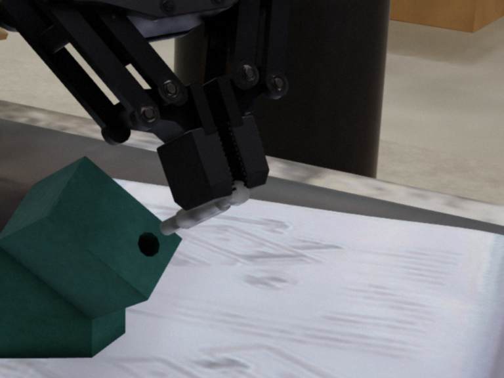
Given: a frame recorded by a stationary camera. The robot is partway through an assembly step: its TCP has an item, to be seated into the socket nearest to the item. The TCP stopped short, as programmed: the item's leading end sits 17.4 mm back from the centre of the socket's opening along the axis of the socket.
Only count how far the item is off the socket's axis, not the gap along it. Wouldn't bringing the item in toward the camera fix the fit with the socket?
No
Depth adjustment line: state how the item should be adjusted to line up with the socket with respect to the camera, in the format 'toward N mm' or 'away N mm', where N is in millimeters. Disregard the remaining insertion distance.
away 4.4 mm
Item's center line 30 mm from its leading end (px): [223, 199]
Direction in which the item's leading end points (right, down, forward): [-0.57, 0.28, 0.78]
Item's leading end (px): [166, 228]
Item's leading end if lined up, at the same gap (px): [180, 231]
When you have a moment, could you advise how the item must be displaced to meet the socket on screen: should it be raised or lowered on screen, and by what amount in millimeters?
Lowered, 2.5 mm
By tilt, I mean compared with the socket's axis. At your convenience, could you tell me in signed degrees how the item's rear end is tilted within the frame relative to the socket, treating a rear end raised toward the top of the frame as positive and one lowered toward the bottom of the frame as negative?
+2°
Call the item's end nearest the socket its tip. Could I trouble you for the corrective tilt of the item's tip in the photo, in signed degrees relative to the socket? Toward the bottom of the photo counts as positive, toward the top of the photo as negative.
-2°
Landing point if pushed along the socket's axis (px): [134, 241]
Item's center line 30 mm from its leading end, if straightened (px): [226, 202]
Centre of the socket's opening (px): [148, 244]
